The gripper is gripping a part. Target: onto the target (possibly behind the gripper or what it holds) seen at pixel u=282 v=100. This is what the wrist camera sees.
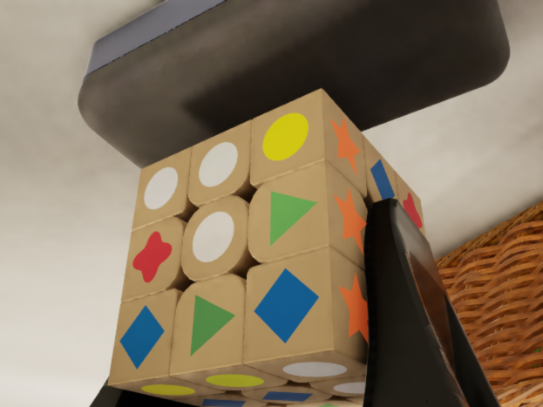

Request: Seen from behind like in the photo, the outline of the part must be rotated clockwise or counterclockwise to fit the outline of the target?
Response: clockwise
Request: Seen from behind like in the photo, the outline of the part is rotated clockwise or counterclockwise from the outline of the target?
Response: counterclockwise
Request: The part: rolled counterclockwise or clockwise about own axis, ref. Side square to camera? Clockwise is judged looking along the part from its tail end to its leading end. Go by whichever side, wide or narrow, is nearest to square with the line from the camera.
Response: counterclockwise
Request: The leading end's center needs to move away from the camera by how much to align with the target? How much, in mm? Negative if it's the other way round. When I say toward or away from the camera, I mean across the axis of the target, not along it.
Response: -13.0
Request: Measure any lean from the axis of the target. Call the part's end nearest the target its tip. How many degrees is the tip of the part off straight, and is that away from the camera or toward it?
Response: 2°, toward the camera
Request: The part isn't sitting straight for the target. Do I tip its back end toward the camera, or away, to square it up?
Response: Toward
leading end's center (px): [285, 184]
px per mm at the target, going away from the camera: 2.6
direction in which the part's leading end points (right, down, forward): [0.02, -0.87, 0.49]
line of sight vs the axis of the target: 47 deg
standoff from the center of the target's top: 18.9 mm
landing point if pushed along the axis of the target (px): [282, 131]
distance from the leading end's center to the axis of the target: 13.0 mm
